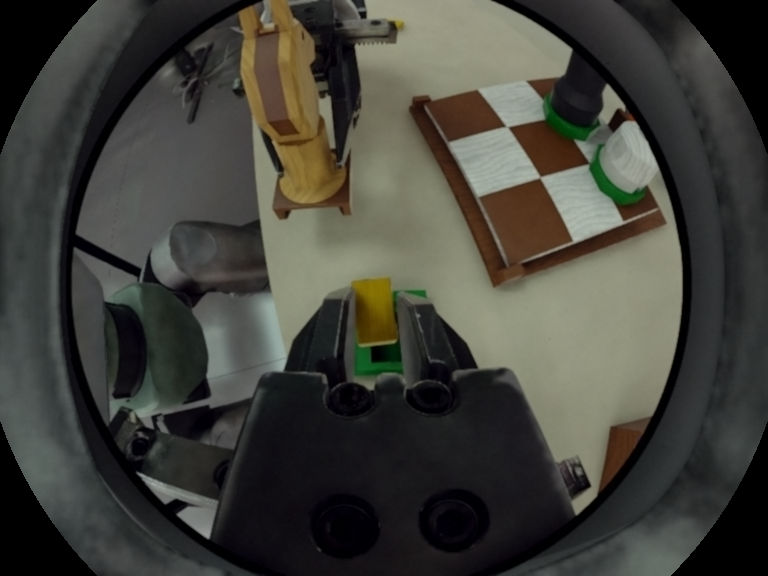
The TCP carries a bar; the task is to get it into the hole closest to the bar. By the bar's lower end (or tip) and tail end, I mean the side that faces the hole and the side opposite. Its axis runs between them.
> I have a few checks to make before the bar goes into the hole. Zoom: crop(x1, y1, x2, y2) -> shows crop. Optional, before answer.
crop(310, 260, 450, 400)
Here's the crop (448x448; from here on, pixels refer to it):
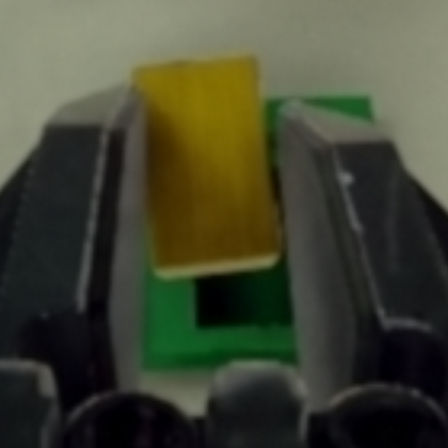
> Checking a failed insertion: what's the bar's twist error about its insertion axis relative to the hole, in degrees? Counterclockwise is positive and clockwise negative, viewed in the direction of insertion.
5.1°
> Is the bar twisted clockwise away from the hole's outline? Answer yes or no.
No
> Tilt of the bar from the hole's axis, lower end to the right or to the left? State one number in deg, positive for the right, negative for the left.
-0.9
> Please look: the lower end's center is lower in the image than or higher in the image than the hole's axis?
higher
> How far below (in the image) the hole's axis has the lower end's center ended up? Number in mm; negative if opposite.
-6.8
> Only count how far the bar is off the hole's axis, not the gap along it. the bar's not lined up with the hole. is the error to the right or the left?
to the left
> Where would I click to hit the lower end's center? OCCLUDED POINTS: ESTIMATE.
(205, 178)
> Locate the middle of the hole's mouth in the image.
(245, 238)
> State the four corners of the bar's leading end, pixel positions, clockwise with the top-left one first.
(138, 94), (251, 81), (275, 265), (158, 278)
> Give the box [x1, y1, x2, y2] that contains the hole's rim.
[185, 147, 307, 330]
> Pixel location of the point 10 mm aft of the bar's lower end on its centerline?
(205, 165)
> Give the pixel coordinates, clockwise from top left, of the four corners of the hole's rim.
(185, 151), (299, 147), (307, 325), (190, 330)
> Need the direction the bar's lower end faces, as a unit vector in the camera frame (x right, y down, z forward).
[-0.03, 0.27, 0.96]
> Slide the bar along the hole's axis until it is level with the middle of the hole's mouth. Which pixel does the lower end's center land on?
(207, 194)
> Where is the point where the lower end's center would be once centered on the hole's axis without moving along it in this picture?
(248, 227)
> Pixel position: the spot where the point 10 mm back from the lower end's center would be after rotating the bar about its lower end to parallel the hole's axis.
(204, 166)
